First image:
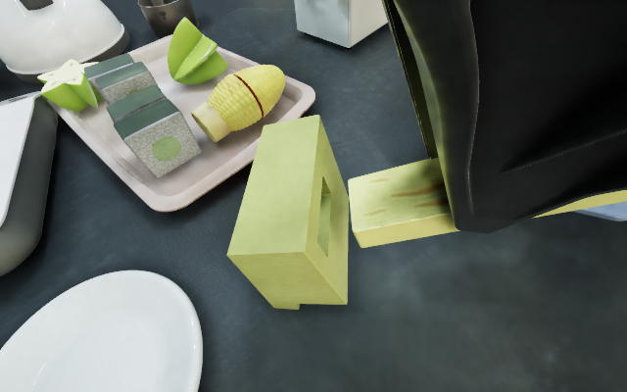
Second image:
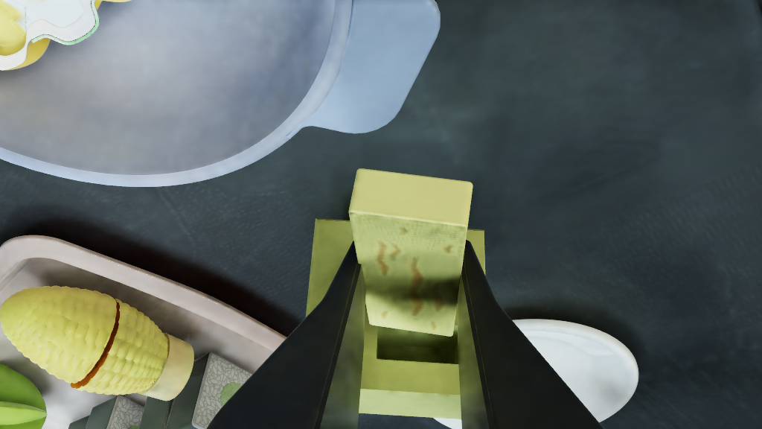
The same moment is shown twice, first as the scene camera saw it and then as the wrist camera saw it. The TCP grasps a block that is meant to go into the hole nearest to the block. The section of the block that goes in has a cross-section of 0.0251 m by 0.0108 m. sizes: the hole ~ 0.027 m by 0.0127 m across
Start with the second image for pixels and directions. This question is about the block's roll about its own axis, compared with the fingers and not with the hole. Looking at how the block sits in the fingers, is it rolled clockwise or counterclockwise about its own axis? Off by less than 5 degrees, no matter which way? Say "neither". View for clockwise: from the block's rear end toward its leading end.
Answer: clockwise
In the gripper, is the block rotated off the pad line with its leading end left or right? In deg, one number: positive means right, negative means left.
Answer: 0
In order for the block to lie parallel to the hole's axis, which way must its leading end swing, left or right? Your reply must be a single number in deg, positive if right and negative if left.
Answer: -5
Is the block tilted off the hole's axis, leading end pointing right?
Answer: yes
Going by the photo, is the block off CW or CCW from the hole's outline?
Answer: It's off 7° CW.
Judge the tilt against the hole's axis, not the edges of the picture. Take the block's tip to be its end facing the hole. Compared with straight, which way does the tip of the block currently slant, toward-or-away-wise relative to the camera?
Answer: Away from the camera
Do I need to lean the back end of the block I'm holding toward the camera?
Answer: No.
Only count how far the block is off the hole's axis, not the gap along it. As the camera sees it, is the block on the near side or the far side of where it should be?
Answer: the far side
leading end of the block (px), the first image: (353, 212)
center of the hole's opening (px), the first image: (325, 215)
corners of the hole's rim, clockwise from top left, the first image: (322, 175), (331, 194), (327, 257), (317, 242)
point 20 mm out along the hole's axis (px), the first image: (382, 210)
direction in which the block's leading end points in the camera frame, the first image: [-0.93, 0.23, 0.29]
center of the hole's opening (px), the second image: (421, 342)
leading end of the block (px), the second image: (413, 314)
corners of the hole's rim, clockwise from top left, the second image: (378, 320), (464, 325), (464, 364), (376, 359)
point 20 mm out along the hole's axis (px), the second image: (428, 316)
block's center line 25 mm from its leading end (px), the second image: (412, 283)
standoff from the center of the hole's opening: 9.1 mm
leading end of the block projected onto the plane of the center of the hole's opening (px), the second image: (410, 325)
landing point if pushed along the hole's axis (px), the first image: (329, 214)
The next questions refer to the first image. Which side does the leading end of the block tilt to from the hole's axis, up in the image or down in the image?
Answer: down
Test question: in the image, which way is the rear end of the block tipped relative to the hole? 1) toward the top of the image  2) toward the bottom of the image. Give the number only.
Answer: 1
